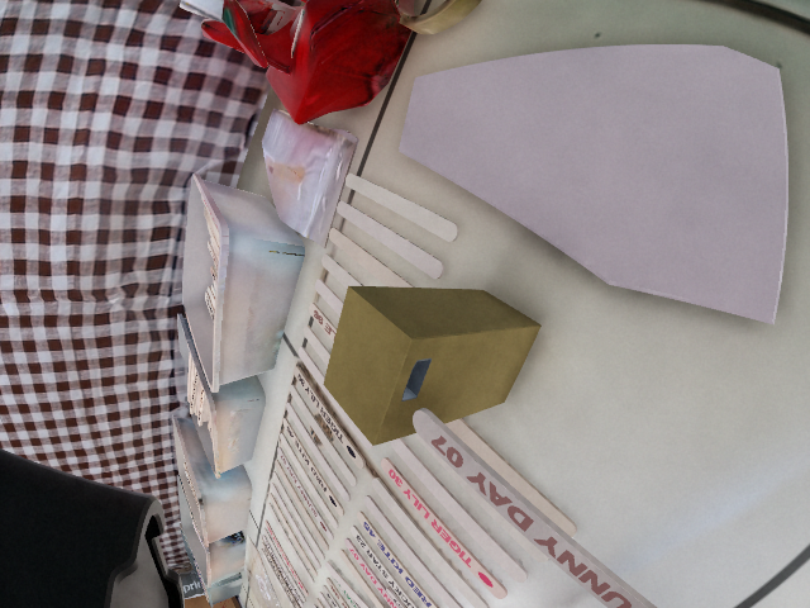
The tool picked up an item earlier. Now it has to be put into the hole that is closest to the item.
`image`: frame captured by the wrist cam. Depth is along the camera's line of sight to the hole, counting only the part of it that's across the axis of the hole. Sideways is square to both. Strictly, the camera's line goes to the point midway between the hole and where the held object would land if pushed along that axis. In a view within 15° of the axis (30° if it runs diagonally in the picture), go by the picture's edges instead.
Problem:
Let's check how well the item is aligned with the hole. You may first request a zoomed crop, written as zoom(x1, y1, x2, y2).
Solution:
zoom(330, 320, 500, 490)
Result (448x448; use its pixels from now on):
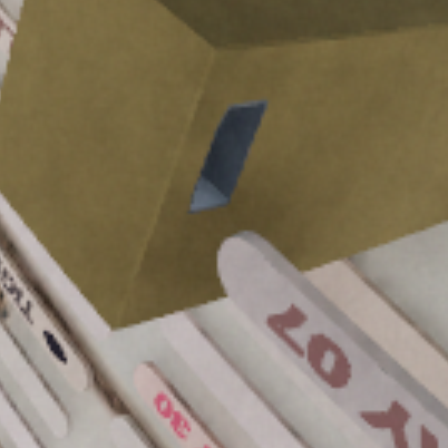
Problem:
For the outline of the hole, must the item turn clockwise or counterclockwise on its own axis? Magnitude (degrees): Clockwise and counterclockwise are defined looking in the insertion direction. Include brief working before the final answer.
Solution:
Across its leading end, its midline runs from (217, 251) to (231, 244)
Matched to the hole, that would run from (218, 249) to (231, 245)
So it's rolled about 12° counterclockwise
Final answer: 12° clockwise
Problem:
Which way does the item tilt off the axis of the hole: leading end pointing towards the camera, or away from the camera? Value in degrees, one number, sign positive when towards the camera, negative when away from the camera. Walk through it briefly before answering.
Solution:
Leading end at (224, 247)
20 mm back along its center line: (350, 369)
If it were straight, that would be at (347, 367)
The difference has a component of 3.4 px away from the camera
At about 3.31 px/mm, that's 3.4 / 3.31 = 1.0 mm
Its tail end leans asin(1.0 / 20) = 3° that way, so its leading end points towards the camera
Final answer: 3
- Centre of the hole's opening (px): (226, 158)
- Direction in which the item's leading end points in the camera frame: [-0.62, -0.48, 0.62]
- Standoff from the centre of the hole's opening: 7.2 mm
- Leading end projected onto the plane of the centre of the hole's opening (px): (185, 209)
